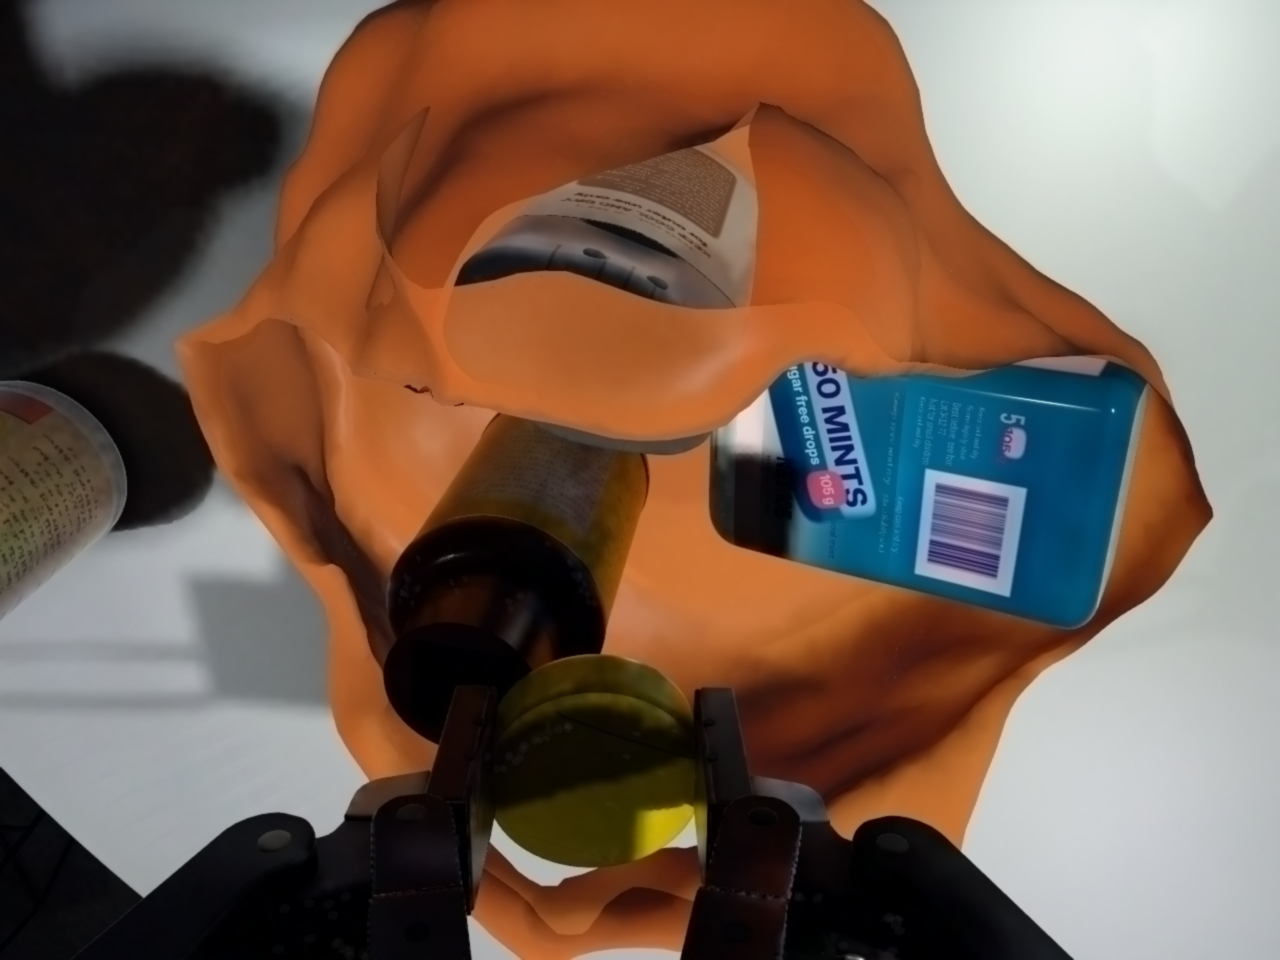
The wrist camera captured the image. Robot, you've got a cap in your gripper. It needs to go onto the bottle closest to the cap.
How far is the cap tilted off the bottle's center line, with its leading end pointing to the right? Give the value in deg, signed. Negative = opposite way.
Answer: -11
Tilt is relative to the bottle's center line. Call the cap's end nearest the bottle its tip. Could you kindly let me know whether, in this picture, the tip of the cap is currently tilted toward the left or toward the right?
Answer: The tip is tilted toward the left.
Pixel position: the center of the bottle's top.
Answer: [461, 689]
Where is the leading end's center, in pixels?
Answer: [593, 737]
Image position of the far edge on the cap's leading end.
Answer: [564, 811]
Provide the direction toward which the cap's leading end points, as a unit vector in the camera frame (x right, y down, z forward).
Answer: [-0.05, -0.46, 0.89]
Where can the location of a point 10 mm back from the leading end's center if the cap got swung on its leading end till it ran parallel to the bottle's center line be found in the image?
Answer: [584, 773]
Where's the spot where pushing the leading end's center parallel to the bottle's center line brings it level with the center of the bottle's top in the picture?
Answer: [600, 714]
